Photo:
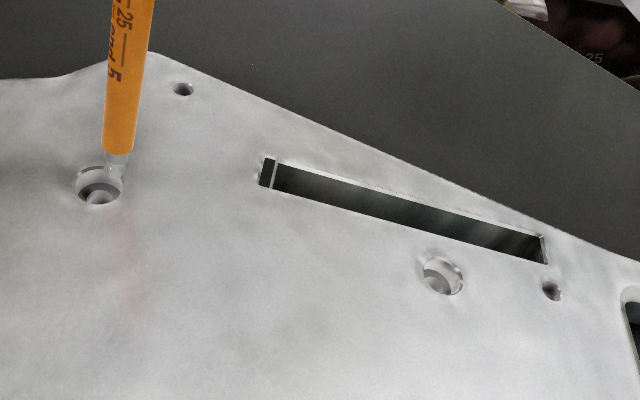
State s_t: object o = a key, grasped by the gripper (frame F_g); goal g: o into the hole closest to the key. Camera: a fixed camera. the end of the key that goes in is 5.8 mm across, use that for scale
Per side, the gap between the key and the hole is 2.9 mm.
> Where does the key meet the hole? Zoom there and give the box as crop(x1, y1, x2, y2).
crop(40, 110, 160, 230)
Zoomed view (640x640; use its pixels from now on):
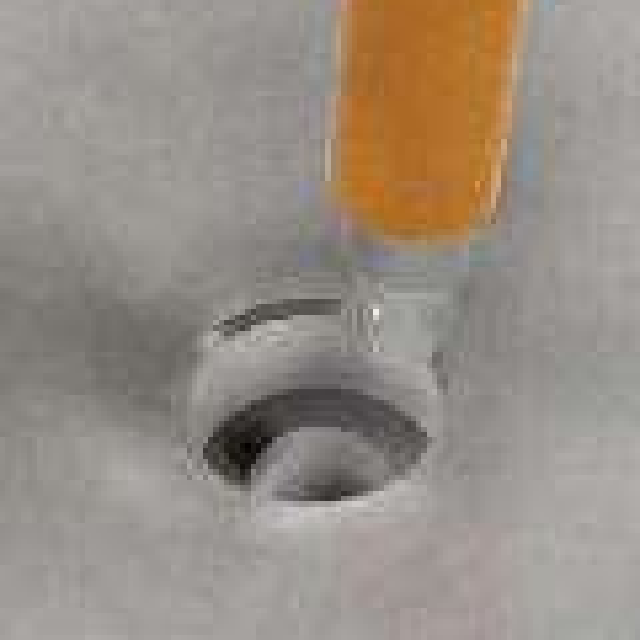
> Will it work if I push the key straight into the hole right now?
No. Tilt the key's top 5° left and 2° closer to the camera, pivoting on its bottom. Shift the key 4 mm left and 2 mm closer to the camera. Then push it straight in.
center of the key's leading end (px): (394, 341)
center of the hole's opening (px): (315, 399)
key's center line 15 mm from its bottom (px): (418, 130)
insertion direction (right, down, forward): [-0.28, 0.59, 0.75]
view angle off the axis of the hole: 38°
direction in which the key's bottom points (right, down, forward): [-0.35, 0.63, 0.70]
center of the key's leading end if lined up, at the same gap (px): (314, 381)
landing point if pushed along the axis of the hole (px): (395, 359)
